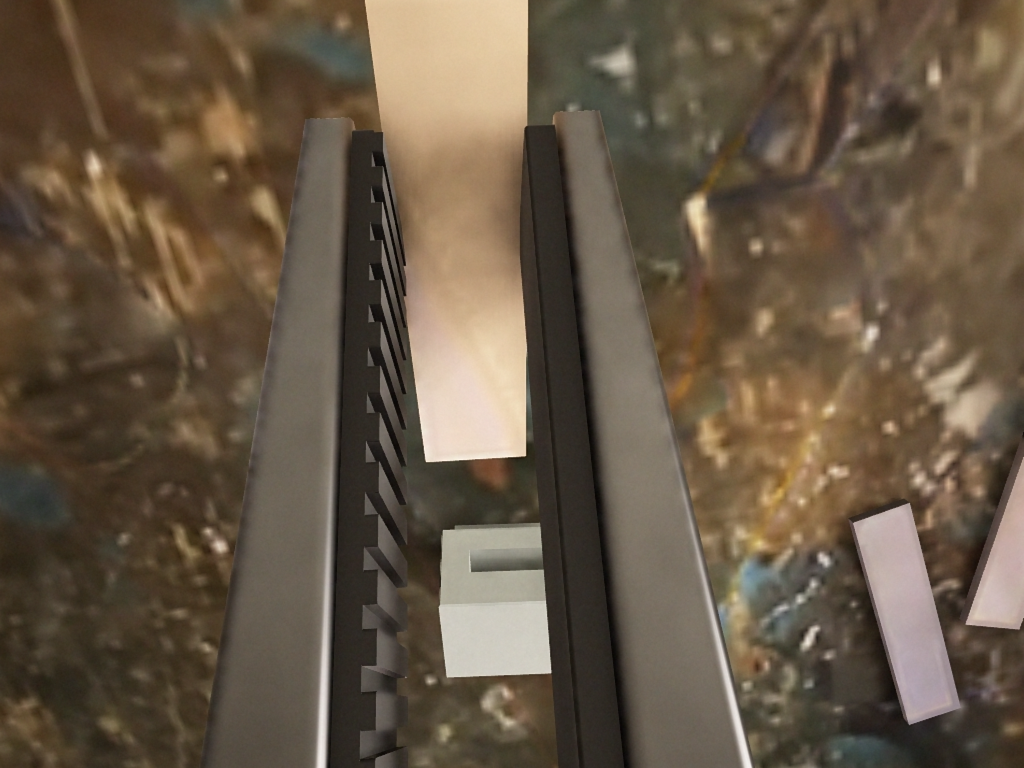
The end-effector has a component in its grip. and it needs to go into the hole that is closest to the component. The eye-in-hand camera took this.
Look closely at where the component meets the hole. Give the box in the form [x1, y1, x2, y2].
[210, 30, 790, 610]
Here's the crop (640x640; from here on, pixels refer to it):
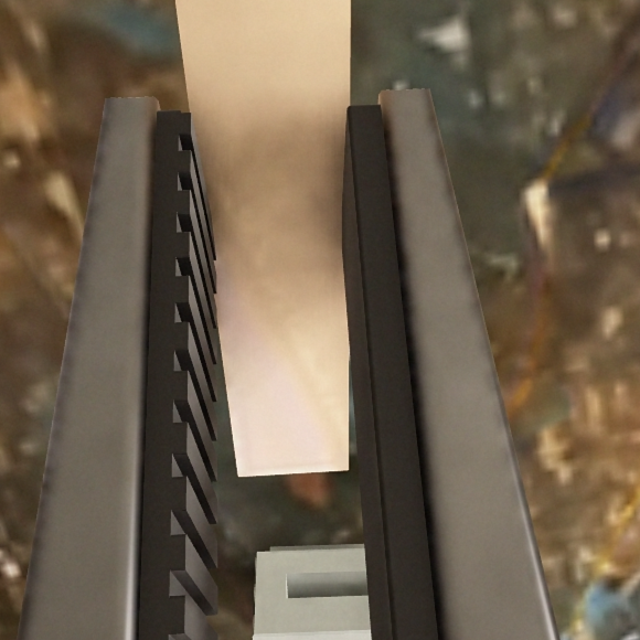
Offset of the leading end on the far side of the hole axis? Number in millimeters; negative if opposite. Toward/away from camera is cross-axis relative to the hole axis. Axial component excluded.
-3.2
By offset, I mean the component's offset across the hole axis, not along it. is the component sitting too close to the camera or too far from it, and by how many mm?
too close to the camera, 3.2 mm
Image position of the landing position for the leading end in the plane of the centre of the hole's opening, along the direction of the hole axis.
x=299, y=601
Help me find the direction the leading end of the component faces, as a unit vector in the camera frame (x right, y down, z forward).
[0.01, 0.76, 0.65]
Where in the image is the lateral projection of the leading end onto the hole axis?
x=340, y=449
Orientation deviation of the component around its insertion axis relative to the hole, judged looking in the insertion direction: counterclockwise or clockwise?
counterclockwise
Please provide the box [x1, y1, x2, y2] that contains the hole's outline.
[286, 570, 392, 598]
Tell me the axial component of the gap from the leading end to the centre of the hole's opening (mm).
31.4
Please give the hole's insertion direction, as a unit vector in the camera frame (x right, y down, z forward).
[0.00, 0.76, 0.65]
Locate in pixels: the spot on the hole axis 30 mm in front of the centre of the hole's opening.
x=339, y=456
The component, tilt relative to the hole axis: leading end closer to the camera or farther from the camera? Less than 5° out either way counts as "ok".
ok
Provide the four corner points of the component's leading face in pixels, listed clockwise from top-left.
x=238, y=464, x=346, y=456, x=348, y=470, x=238, y=478
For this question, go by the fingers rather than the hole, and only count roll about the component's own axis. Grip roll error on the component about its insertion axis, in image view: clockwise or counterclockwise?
counterclockwise
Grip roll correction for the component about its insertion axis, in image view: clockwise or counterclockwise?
clockwise
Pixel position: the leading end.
x=293, y=467
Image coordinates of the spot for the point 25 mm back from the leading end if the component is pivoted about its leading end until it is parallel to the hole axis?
x=286, y=320
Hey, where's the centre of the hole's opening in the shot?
x=339, y=584
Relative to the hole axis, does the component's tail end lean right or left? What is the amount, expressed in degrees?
0°
